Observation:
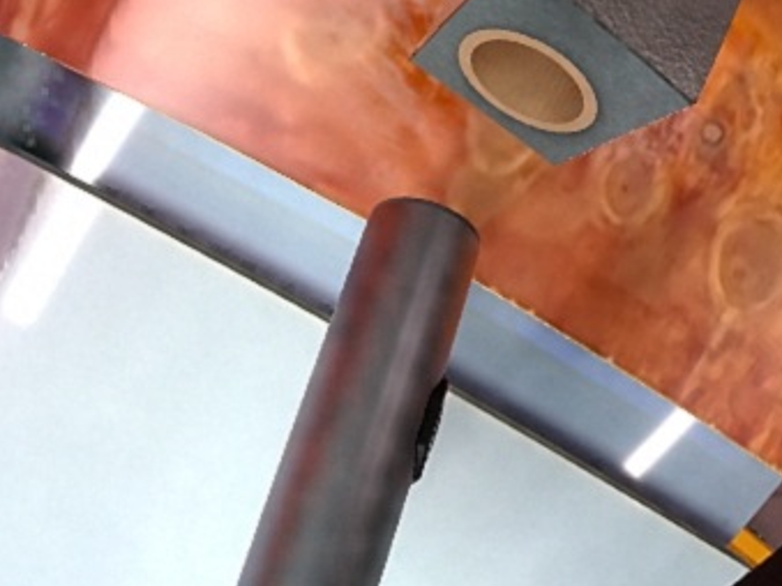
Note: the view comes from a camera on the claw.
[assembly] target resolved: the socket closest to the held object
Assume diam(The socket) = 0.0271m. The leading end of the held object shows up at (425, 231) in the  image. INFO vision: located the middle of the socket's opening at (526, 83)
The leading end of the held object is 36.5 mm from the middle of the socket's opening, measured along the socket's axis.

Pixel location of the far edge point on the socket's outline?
(510, 109)
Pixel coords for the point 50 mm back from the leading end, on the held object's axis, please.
(357, 438)
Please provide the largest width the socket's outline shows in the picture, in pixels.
125 px
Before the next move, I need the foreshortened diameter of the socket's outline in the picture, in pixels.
64 px
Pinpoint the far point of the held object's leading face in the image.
(413, 256)
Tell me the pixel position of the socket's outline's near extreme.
(544, 53)
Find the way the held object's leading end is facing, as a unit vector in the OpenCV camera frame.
[0.31, -0.91, 0.28]
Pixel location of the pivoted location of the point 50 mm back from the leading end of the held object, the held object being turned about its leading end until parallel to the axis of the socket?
(311, 426)
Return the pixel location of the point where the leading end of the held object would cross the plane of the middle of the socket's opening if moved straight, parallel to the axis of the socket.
(497, 108)
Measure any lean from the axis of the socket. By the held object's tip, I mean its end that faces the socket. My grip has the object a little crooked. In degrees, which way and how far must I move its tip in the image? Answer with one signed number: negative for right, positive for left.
-10°
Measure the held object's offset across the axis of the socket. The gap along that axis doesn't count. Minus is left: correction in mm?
3 mm
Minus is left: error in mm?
-3 mm
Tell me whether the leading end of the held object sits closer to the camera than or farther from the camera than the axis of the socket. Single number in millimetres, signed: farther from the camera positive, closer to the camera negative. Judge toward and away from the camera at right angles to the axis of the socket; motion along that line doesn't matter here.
17
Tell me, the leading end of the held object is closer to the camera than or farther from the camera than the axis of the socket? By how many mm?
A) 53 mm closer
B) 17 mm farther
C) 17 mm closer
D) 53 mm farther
B
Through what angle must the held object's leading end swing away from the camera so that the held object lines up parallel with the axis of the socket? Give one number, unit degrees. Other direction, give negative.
-12
